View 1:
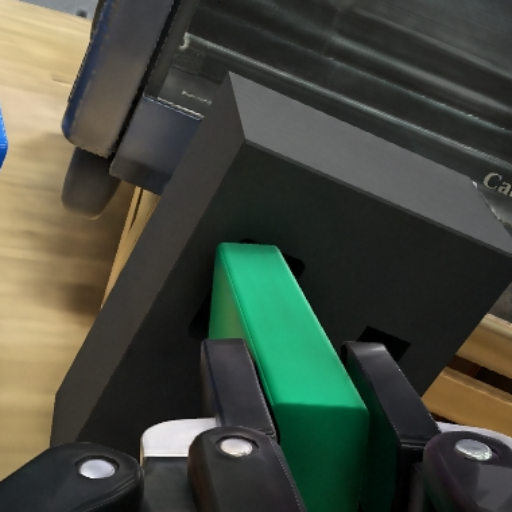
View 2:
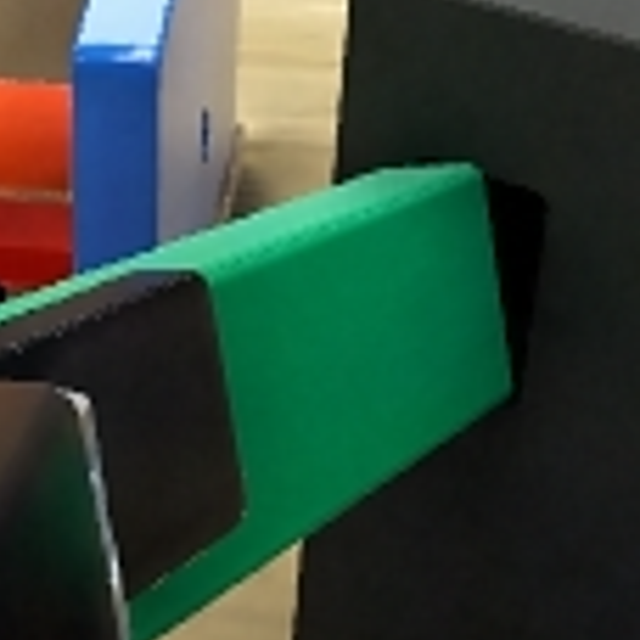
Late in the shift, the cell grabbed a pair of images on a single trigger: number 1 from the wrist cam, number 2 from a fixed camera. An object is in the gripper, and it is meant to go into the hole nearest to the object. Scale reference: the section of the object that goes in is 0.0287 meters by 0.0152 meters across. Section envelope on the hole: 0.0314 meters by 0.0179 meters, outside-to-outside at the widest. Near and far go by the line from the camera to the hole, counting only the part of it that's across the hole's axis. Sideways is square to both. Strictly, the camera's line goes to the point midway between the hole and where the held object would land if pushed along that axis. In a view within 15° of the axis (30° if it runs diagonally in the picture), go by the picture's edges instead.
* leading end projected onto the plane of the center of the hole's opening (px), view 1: [241, 292]
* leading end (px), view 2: [443, 281]
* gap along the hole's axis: 3.6 mm
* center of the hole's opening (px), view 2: [466, 283]
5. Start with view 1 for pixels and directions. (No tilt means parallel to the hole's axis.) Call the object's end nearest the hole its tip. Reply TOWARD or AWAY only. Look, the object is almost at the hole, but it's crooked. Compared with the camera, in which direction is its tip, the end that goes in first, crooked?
AWAY
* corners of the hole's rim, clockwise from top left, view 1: [242, 235], [308, 263], [246, 359], [183, 334]
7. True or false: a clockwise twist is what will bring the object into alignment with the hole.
True
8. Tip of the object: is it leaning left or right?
Left.
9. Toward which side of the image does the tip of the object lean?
Left
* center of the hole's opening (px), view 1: [244, 300]
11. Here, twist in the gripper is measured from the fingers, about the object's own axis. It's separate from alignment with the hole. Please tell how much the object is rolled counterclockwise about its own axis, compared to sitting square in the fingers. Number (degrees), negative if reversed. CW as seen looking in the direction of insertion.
-2
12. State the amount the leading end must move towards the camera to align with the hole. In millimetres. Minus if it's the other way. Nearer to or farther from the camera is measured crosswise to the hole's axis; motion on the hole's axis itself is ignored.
-2.3
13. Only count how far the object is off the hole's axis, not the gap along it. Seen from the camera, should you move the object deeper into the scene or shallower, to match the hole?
Deeper
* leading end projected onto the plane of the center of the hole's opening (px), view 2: [454, 268]
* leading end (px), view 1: [242, 300]
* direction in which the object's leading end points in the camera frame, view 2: [0.56, -0.05, 0.83]
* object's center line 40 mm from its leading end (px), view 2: [266, 370]
